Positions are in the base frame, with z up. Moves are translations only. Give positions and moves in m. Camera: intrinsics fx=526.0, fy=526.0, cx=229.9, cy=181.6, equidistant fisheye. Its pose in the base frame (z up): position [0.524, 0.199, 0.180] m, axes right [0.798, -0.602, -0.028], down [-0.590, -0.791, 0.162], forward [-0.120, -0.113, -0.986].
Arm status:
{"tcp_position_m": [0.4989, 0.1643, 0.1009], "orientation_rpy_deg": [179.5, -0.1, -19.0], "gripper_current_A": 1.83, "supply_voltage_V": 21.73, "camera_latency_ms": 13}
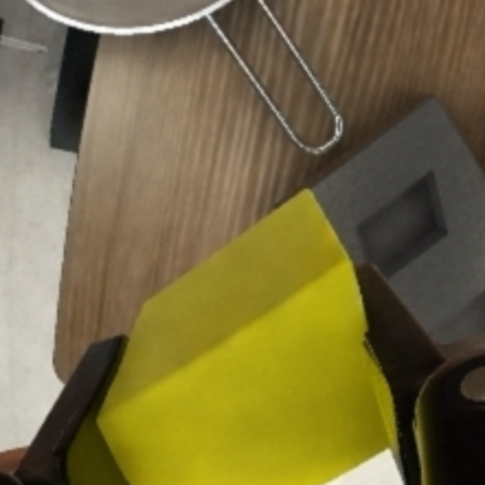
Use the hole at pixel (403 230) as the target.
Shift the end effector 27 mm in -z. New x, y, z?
[0.4989, 0.1643, 0.0739]

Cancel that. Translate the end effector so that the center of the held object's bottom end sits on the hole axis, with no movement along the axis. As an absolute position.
[0.5442, 0.1129, 0.1009]
